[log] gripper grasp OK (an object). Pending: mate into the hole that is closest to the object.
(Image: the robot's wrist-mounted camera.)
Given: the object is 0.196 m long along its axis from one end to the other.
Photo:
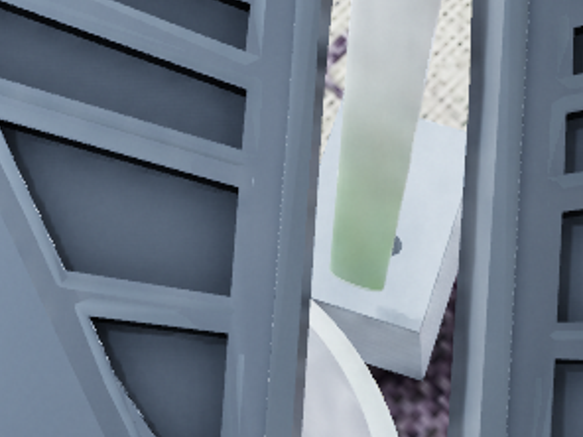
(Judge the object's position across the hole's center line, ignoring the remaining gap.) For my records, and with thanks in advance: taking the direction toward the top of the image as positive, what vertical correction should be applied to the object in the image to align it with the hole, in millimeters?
+9 mm
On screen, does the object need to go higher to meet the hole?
Yes
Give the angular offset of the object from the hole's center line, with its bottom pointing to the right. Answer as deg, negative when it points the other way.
-3.8
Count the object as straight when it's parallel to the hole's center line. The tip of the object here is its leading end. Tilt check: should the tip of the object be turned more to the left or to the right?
right
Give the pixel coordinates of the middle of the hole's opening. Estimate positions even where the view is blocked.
(368, 238)
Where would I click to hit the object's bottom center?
(356, 279)
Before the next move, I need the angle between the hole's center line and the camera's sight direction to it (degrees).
14.9 degrees
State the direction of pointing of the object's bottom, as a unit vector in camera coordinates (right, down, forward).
[-0.01, 0.40, 0.92]
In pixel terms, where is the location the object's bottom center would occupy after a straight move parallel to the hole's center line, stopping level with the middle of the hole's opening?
(360, 298)
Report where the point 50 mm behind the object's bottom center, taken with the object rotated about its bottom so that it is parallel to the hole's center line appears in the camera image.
(339, 181)
